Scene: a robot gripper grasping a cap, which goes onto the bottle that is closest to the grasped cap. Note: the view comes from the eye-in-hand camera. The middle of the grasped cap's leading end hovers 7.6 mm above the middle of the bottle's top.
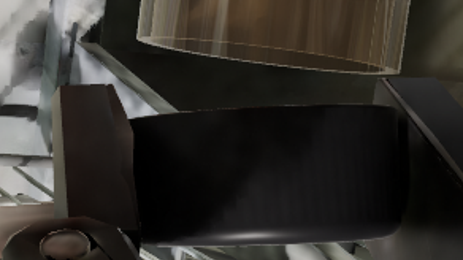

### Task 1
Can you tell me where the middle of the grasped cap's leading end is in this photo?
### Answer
(257, 114)
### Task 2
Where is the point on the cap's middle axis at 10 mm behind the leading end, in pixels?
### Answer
(261, 204)
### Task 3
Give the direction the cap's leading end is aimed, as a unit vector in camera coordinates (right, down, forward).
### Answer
[-0.04, -1.00, 0.03]
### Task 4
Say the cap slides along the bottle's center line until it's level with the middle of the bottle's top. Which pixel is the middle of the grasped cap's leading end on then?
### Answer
(267, 46)
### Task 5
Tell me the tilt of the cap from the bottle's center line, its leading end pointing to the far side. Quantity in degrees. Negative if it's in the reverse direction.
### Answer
9
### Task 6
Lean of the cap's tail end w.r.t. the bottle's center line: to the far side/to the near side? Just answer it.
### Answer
near side
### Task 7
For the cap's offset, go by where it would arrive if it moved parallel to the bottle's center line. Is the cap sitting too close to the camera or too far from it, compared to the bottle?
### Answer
Too far
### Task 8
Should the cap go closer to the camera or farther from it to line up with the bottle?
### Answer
Closer
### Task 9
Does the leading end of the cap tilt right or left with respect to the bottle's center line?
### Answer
left
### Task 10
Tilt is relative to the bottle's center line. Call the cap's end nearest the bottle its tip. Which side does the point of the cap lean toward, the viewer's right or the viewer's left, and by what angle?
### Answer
The viewer's left, 11°
